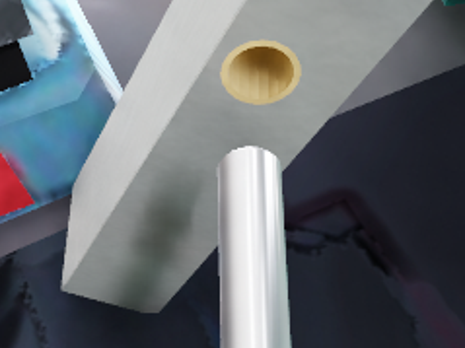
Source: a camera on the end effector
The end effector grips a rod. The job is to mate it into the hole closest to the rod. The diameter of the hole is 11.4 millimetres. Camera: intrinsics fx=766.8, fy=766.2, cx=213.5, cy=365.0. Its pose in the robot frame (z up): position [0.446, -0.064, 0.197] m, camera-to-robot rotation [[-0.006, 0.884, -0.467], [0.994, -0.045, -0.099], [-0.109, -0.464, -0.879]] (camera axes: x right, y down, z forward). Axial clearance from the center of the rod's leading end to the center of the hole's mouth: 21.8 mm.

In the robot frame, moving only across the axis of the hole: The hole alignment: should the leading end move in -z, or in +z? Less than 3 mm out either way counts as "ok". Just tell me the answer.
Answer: ok
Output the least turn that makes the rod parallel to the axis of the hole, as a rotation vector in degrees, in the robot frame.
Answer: [0, -6, -1]
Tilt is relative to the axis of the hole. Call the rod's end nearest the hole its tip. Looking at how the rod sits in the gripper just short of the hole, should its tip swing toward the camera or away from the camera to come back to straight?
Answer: Its tip should swing 6.3° away from the camera.
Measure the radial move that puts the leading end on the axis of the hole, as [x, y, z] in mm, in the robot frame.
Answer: [0.0, 2.2, -1.8]
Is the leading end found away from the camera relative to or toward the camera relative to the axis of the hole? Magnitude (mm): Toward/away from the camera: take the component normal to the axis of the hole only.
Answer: toward, 2 mm
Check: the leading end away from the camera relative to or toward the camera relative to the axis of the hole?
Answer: toward
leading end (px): (249,163)
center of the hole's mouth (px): (260,73)
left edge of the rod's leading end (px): (217,165)
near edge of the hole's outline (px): (260,46)
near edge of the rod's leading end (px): (248,143)
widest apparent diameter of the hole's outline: 66 px
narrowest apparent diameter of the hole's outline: 52 px
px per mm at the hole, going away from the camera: 4.6
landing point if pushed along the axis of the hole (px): (247,66)
